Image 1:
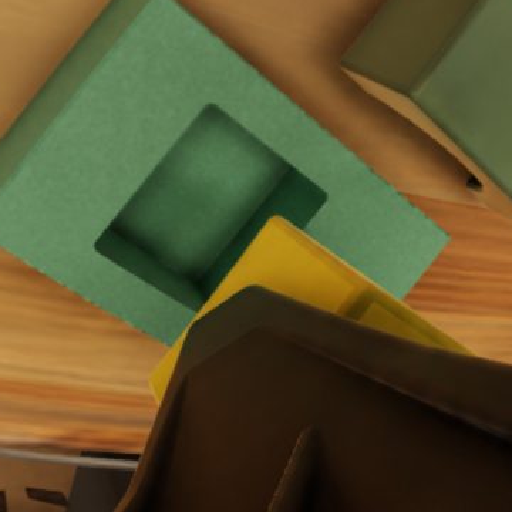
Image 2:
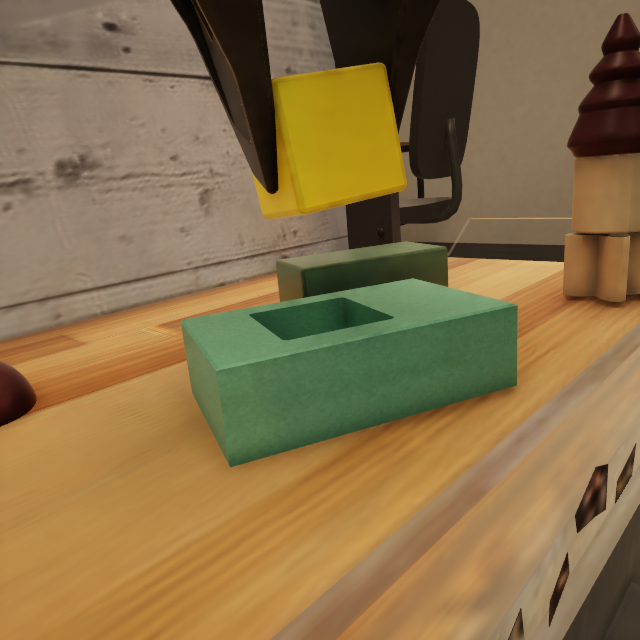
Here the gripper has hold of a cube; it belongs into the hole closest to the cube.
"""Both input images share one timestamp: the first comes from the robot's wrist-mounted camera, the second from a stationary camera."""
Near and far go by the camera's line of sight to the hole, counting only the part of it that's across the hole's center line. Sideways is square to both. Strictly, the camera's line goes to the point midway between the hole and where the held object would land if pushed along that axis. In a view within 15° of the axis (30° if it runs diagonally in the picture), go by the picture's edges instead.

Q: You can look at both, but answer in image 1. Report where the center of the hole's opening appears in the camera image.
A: (215,221)

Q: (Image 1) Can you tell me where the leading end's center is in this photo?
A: (282,342)

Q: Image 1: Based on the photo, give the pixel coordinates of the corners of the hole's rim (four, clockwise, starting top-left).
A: (209,99), (330,195), (222,327), (90,247)

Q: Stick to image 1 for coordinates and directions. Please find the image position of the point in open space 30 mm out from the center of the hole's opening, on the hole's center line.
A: (282,305)

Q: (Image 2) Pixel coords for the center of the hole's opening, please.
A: (317,316)

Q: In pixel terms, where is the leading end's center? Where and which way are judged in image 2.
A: (331,206)

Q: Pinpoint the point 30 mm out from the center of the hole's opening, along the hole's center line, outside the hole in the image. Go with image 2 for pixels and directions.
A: (307,205)

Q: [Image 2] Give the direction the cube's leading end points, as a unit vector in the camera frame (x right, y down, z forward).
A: [0.22, 0.95, 0.23]

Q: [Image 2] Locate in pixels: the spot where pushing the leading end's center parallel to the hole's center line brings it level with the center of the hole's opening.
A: (340,316)

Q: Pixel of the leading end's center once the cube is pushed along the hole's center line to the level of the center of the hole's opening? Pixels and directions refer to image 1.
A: (217,256)

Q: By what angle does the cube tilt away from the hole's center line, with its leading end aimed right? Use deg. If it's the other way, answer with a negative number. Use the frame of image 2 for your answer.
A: 8

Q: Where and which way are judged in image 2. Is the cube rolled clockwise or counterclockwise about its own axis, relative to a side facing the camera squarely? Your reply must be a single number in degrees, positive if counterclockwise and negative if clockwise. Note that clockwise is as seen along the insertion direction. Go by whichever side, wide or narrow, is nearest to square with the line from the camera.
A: 24

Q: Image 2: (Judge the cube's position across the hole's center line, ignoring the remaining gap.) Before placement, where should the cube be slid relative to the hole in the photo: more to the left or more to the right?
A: It should be slid more to the left.

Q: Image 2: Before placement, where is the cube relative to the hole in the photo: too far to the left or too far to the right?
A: It's too far to the right.

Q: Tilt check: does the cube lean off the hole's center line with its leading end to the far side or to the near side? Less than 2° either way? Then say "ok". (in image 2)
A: ok

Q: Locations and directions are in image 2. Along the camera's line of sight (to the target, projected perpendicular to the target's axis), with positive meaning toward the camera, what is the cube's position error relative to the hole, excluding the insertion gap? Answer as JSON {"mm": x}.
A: {"mm": 2.7}

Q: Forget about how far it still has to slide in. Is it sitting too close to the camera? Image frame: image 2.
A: Yes
